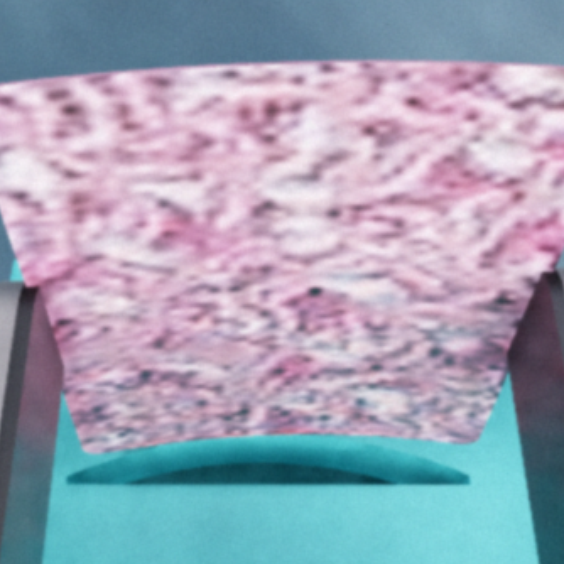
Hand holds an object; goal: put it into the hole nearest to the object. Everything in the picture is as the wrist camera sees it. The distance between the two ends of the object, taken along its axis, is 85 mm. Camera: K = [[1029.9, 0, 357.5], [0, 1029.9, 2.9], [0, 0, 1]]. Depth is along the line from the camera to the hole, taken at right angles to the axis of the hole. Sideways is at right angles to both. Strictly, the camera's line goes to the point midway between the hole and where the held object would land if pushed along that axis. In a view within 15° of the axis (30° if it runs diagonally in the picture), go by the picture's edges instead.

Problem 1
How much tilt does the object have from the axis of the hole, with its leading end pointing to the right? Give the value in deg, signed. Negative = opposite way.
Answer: 6.5
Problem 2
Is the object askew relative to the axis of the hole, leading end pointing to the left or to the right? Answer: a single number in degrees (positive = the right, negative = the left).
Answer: 6.5
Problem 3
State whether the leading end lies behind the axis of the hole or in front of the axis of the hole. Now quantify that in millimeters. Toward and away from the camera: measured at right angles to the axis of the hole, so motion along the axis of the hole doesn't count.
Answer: 0 mm
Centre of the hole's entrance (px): (275, 458)
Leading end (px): (283, 441)
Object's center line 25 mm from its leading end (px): (289, 370)
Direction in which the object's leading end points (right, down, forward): [-0.08, 0.67, 0.74]
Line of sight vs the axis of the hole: 18.4 degrees
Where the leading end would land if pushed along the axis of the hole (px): (275, 461)
